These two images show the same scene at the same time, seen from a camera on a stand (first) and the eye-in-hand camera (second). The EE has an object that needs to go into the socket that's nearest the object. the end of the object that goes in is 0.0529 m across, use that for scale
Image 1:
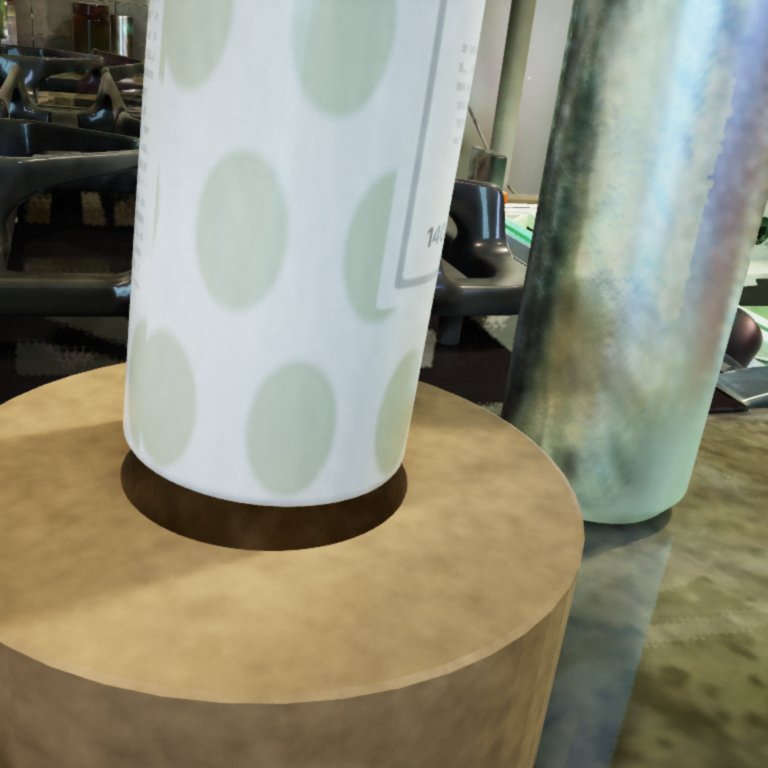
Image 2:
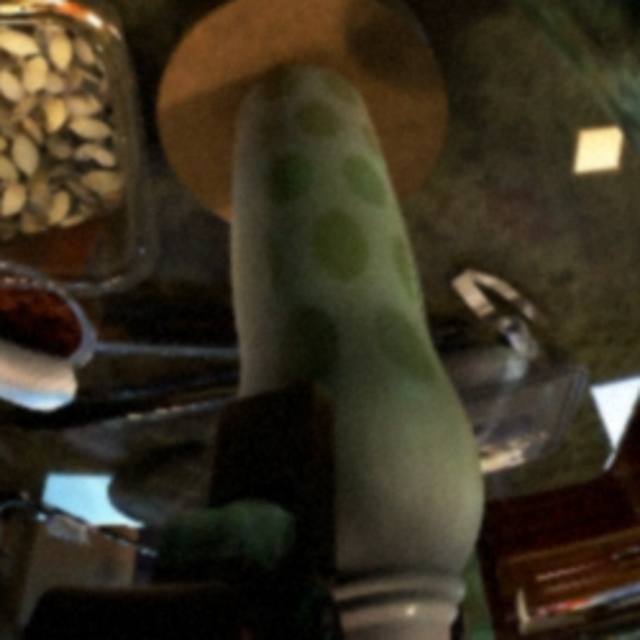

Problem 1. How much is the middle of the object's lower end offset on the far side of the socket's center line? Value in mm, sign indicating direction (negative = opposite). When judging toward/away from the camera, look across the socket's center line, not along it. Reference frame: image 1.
+3.1

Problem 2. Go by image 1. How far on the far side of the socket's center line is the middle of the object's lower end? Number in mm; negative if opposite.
+3.1

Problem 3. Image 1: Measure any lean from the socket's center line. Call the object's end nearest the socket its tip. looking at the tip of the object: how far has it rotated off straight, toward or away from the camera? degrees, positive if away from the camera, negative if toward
-2°

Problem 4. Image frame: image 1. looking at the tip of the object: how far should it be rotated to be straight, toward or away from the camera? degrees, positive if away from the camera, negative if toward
+2°
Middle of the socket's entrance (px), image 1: x=267, y=469
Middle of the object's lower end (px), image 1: x=266, y=442
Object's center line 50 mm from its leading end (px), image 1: x=297, y=179
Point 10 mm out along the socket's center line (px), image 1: x=270, y=422
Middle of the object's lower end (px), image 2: x=302, y=124
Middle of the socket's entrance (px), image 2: x=302, y=126
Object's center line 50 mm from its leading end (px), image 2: x=312, y=196
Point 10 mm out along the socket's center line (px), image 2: x=302, y=139
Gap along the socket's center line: 4.1 mm
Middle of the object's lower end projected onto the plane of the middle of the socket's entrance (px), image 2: x=302, y=119
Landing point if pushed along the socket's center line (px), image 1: x=265, y=461

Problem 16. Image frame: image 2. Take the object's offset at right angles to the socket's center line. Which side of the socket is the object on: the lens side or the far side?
the lens side

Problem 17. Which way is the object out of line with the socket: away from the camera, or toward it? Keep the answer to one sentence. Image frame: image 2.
It is out of line toward the camera.
